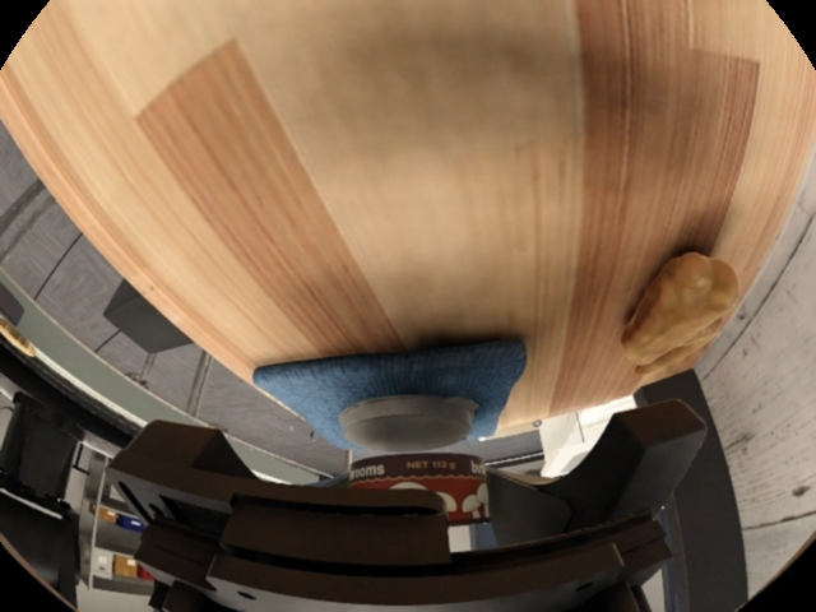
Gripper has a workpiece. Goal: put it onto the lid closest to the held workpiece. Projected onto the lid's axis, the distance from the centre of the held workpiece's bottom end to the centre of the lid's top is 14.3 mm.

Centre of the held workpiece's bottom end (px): (417, 468)
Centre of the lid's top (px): (406, 437)
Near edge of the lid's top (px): (405, 415)
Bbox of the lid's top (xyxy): [342, 415, 471, 452]
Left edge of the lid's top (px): (342, 438)
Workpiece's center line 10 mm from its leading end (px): (418, 487)
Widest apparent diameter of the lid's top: 130 px
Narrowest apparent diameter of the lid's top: 37 px
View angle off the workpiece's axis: 79°
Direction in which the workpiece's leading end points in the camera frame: [-0.02, -0.77, 0.64]
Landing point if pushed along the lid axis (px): (416, 441)
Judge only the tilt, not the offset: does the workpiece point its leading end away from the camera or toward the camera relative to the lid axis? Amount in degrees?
0°
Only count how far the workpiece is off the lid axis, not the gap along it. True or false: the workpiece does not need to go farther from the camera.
True
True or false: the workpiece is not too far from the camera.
False
